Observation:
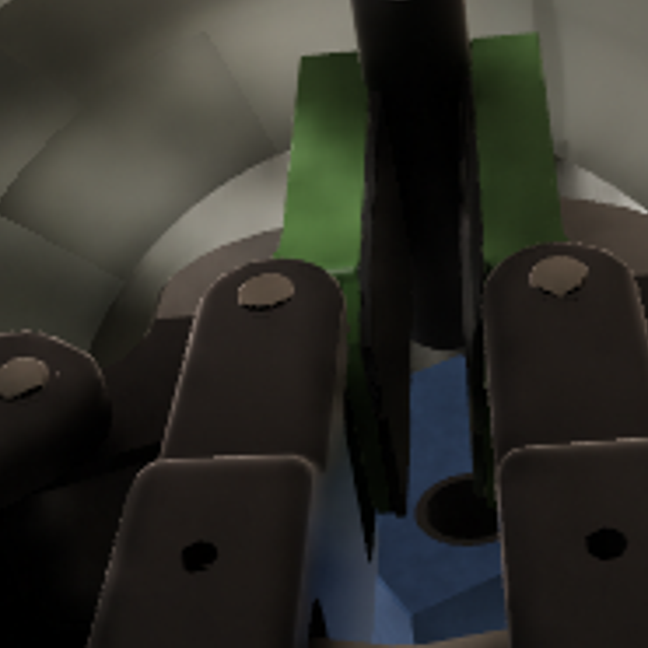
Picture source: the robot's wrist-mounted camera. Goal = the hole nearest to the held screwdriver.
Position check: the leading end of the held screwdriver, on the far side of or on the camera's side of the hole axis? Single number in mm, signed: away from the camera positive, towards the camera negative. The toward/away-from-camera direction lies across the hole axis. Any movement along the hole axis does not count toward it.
-0.5

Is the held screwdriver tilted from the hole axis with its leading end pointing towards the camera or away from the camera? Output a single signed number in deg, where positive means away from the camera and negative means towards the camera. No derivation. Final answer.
15

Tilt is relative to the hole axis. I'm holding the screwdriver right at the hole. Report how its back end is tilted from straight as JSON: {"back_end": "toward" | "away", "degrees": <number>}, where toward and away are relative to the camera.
{"back_end": "toward", "degrees": 15}

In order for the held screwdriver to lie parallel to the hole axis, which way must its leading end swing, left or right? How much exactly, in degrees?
0°
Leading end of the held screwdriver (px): (449, 333)
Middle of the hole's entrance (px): (472, 508)
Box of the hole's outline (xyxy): [425, 478, 520, 539]
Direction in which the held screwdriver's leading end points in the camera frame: [0.13, 0.74, 0.66]
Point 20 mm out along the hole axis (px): (455, 374)
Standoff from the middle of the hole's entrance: 26.2 mm
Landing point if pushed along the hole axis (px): (471, 510)
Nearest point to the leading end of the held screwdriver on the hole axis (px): (450, 330)
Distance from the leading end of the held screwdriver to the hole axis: 0.5 mm
